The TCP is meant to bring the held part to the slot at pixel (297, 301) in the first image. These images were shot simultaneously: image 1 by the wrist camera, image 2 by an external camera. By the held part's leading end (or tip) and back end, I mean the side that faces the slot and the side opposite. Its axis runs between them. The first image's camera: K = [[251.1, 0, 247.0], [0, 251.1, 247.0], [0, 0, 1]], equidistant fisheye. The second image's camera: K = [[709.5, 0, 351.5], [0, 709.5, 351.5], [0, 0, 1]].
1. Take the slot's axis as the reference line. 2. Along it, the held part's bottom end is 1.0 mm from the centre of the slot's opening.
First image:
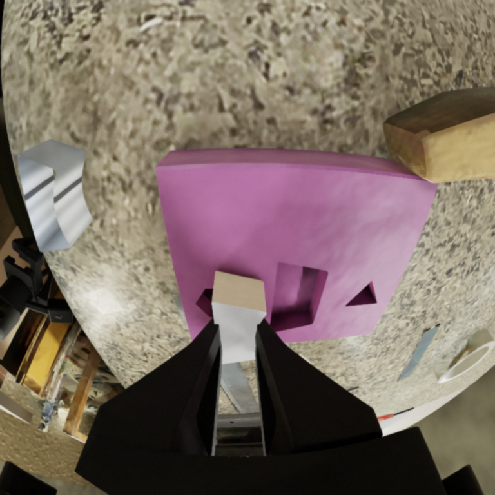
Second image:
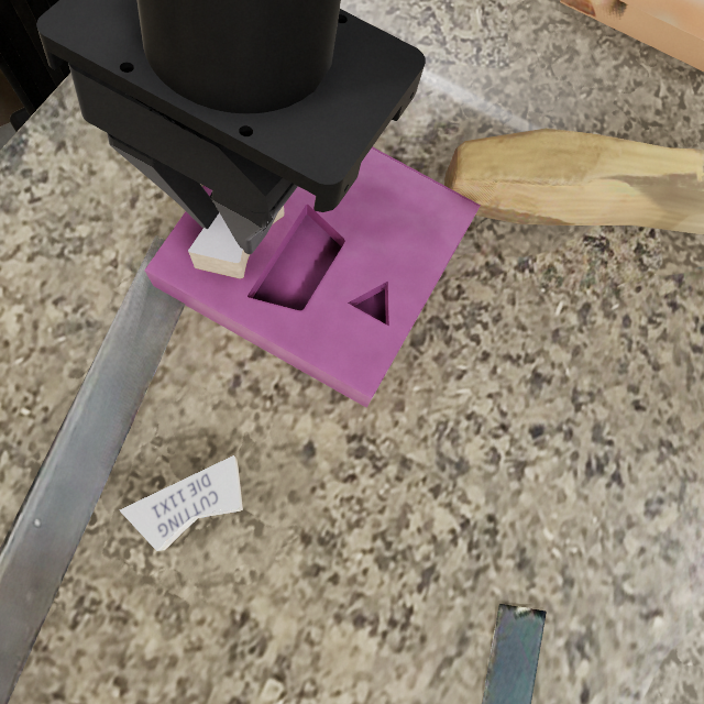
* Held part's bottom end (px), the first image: (240, 308)
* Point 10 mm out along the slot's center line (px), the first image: (300, 317)
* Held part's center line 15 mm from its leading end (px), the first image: (240, 333)
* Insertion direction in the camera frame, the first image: [-0.03, -0.59, 0.81]
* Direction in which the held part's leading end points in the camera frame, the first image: [-0.02, -0.58, 0.82]
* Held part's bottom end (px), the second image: (244, 235)
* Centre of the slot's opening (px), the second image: (300, 262)
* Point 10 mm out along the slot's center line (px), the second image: (301, 253)
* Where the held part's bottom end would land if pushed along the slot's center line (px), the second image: (244, 236)
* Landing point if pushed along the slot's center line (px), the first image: (240, 306)
